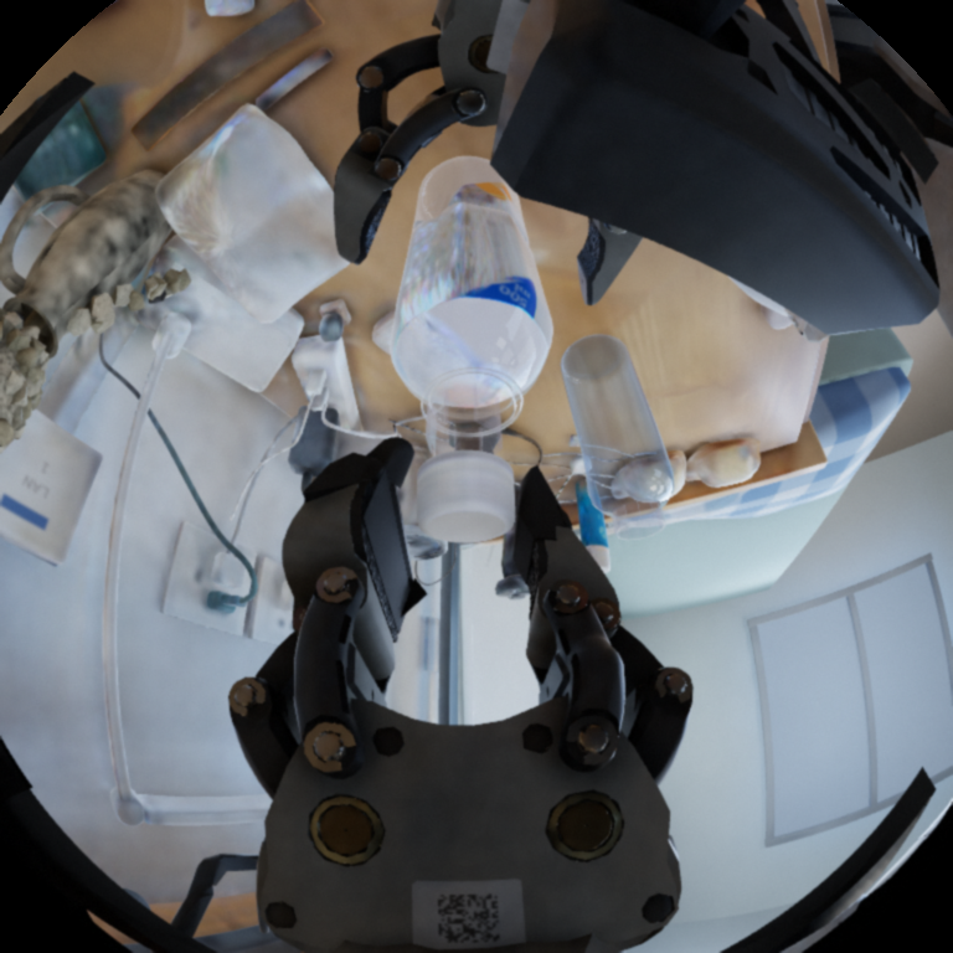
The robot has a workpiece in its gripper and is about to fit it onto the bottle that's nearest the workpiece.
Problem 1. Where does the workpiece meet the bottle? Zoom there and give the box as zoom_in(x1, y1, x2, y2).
zoom_in(330, 380, 530, 580)
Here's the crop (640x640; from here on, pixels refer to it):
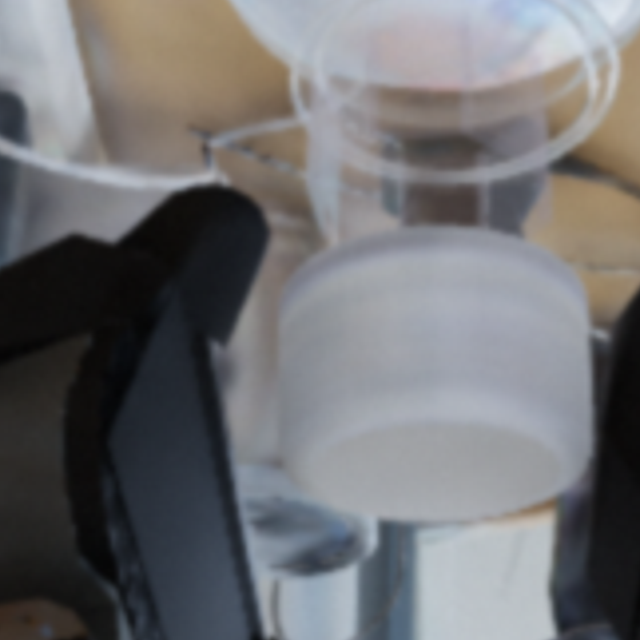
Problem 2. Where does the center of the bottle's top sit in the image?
(431, 202)
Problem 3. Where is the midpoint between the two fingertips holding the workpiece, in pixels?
(433, 347)
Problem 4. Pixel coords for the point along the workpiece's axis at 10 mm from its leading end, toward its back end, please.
(434, 400)
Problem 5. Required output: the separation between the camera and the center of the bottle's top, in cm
12.6 cm
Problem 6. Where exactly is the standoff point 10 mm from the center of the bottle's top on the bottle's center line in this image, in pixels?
(432, 292)
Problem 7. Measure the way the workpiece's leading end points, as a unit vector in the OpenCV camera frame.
[-0.03, -0.87, 0.49]
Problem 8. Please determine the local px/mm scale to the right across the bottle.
10.5
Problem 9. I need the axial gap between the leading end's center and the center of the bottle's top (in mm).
7
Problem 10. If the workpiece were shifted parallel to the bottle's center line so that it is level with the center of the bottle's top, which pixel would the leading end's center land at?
(432, 244)
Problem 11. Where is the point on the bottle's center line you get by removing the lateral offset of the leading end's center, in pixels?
(432, 267)
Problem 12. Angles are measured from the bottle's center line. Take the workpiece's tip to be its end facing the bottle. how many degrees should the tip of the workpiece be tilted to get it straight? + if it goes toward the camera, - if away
-2°
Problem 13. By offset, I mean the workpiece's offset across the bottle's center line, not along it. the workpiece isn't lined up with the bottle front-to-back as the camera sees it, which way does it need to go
forward, toward the camera
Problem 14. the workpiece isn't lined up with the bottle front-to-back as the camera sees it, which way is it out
back, away from the camera
